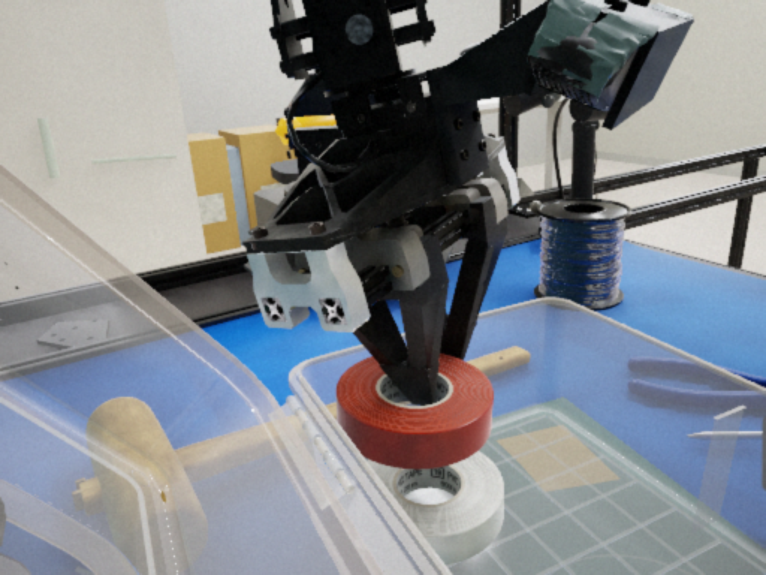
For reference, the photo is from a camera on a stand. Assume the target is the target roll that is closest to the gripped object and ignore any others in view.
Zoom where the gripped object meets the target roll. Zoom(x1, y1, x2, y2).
zoom(290, 245, 620, 575)
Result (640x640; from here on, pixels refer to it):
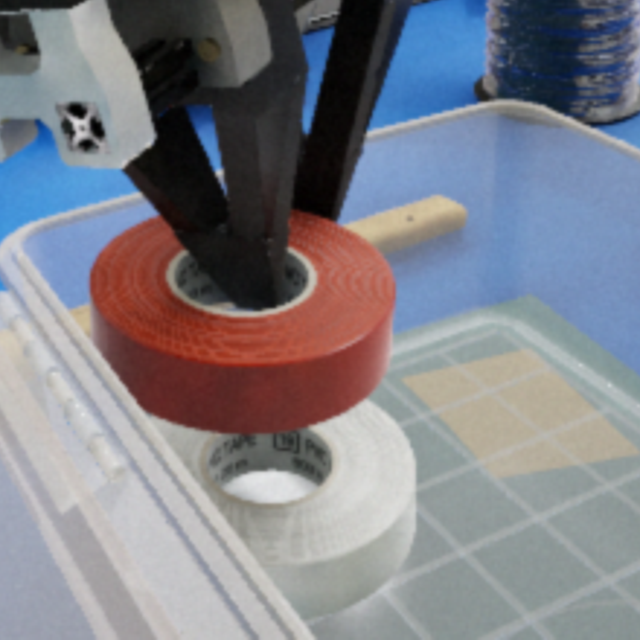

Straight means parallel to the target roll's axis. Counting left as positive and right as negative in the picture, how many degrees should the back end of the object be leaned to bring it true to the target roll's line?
3°

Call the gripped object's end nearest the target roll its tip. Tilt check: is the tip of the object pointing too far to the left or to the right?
left

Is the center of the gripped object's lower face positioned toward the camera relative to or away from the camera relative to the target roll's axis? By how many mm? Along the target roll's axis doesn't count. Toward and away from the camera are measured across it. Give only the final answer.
0.7 mm away
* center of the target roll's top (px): [269, 459]
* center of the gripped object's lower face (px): [240, 338]
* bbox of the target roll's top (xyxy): [125, 373, 416, 566]
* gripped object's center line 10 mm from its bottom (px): [240, 303]
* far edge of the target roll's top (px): [264, 373]
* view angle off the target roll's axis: 51°
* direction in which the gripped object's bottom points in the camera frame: [0.01, 0.93, 0.37]
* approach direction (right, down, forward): [0.06, 0.93, 0.35]
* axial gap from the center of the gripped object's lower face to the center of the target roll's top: 35.5 mm
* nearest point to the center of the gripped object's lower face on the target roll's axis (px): [265, 339]
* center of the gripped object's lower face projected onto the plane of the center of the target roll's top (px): [245, 457]
